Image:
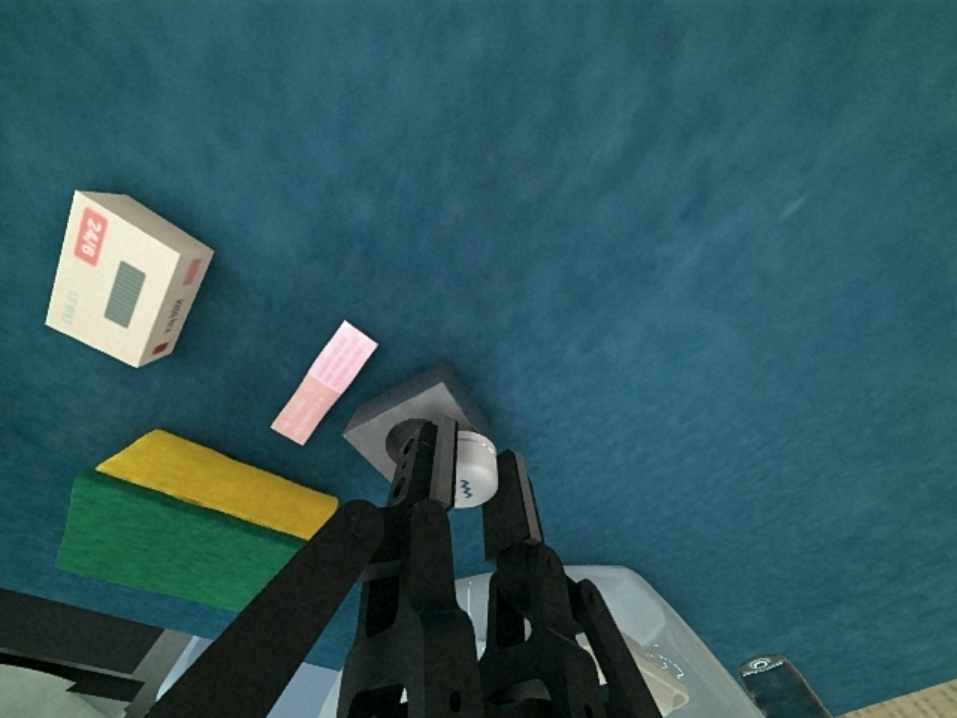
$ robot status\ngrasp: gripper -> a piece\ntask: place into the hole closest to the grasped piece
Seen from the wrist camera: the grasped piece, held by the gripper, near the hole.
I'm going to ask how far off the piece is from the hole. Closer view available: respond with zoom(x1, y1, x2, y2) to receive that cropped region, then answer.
zoom(330, 300, 620, 590)
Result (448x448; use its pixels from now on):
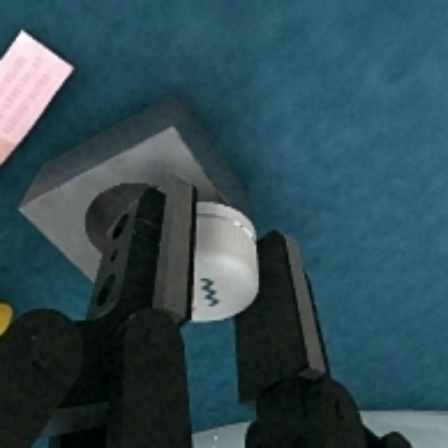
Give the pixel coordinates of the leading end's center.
(202, 238)
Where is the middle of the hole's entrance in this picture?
(139, 226)
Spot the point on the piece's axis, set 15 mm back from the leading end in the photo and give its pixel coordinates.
(200, 287)
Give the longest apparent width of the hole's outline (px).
109 px
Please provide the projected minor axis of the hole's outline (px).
83 px
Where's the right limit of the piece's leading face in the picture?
(254, 242)
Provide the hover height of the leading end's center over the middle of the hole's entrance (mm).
5.6 mm
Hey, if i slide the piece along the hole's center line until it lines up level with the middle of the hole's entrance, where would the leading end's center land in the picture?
(202, 224)
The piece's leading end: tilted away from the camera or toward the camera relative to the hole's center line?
Toward
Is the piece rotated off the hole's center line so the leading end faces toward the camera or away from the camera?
Toward
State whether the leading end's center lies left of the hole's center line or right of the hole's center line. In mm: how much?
Right, 18.5 mm
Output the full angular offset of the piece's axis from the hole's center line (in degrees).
9°
